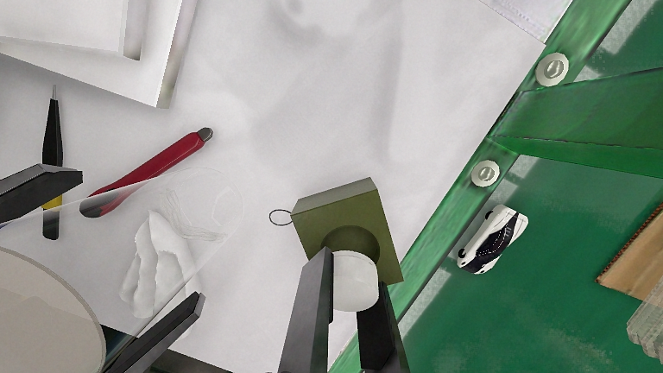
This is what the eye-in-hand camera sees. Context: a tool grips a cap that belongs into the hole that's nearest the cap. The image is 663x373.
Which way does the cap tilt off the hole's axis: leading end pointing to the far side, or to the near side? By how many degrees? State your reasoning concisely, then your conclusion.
If it were straight, the cap would be seen about 36° from end-on
It's seen about 55° from end-on
Its tail end leans 55 - 36 = 19° to the far side, so its leading end points to the near side
=> Near side, 19°
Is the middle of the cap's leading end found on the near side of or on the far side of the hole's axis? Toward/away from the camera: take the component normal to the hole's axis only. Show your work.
Leading end at [347, 269], hole at [349, 252]
Gap along the axis ≈ 10.3 mm
Pushed straight in, it lands at [346, 260]
Its miss has a component of 7.5 px to the far side
Scale that way ≈ 1.24 px/mm
Offset = 7.5 / 1.24 = 6.0 mm
=> Far side
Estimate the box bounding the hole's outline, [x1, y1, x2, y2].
[319, 225, 380, 278]
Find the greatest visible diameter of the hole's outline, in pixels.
61 px
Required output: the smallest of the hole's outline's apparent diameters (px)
53 px
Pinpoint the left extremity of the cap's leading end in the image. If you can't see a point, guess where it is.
[319, 268]
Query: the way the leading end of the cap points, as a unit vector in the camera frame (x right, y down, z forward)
[0.10, -0.57, 0.82]
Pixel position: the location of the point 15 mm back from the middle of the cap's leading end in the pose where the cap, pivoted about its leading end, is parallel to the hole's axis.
[348, 285]
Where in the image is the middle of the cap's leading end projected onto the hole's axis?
[350, 261]
